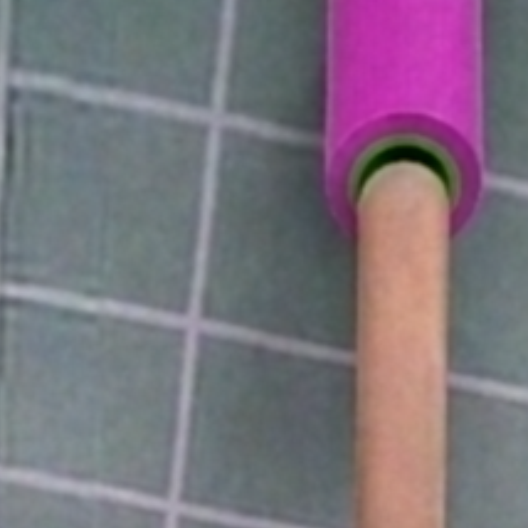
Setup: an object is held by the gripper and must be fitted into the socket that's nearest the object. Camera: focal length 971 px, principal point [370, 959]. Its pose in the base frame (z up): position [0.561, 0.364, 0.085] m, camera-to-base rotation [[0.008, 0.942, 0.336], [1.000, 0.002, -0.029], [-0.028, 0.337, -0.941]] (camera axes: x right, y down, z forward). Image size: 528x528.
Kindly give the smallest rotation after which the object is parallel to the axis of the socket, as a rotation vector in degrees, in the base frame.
[0, -10, 0]
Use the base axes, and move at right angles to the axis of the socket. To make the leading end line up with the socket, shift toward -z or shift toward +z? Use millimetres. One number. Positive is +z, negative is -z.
-6.6
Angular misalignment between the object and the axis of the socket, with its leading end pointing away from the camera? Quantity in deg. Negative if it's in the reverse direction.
-10.0
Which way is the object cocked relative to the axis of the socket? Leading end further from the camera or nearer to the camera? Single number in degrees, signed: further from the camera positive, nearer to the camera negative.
-10.0
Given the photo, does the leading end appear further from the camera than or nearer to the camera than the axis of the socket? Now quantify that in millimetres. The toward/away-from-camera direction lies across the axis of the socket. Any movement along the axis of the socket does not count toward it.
7.4 mm nearer
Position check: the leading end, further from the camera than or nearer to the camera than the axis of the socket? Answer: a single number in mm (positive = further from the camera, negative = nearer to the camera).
-7.4
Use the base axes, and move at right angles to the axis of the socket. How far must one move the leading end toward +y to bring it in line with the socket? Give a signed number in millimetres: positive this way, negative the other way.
0.1
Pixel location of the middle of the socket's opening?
[404, 189]
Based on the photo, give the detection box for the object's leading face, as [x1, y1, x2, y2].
[364, 153, 443, 214]
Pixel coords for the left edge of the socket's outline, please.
[358, 190]
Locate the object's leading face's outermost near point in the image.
[403, 153]
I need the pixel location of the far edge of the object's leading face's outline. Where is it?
[403, 214]
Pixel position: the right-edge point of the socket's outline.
[449, 188]
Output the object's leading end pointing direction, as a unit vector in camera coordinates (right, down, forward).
[0.01, -1.00, -0.03]
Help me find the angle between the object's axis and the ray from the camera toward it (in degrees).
53.1
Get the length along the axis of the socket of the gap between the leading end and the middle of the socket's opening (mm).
7.1
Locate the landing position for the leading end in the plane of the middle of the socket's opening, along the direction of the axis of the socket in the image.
[403, 148]
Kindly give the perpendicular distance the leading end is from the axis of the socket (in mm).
7.4
